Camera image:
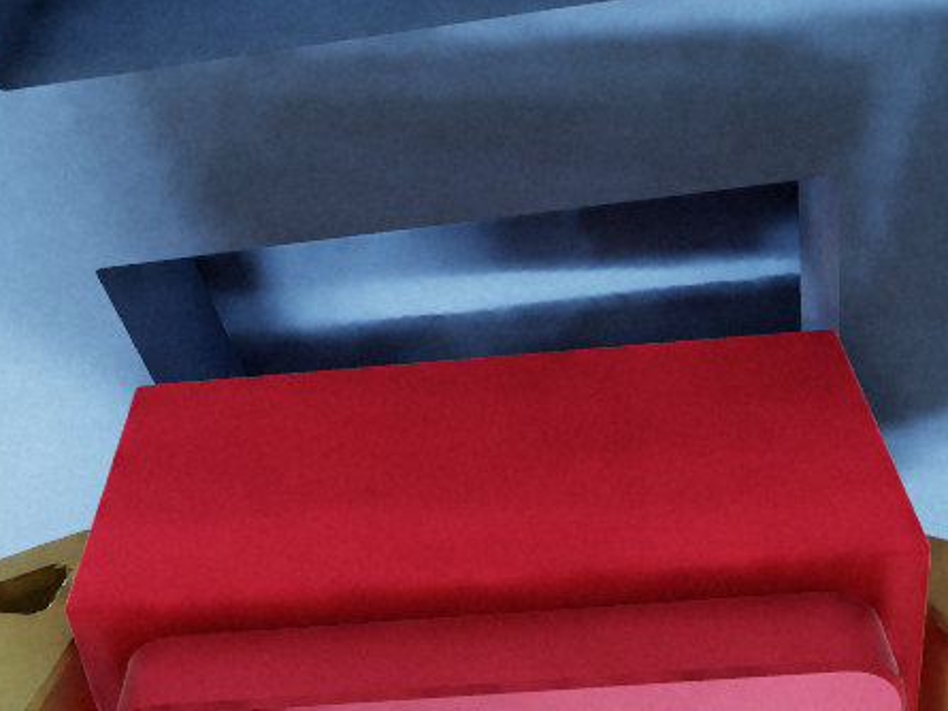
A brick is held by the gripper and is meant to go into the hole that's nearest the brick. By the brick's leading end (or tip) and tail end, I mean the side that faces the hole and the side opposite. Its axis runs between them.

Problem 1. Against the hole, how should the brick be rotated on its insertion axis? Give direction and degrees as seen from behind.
Anticlockwise 5°

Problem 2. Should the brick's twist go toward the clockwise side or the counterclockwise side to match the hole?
counterclockwise

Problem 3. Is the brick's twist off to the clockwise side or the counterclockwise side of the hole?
clockwise

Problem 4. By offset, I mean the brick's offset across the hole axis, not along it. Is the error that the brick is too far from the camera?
Yes

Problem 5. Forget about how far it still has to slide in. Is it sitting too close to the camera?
No

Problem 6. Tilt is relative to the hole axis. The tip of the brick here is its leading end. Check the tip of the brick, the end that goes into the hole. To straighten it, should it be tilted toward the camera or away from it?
Toward the camera

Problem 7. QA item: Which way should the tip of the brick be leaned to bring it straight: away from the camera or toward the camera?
The tip should be leaned 13° toward the camera.

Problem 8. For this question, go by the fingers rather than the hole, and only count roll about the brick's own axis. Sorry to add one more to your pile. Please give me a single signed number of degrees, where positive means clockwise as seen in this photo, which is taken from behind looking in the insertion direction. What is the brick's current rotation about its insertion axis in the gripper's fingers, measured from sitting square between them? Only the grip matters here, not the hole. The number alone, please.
-6
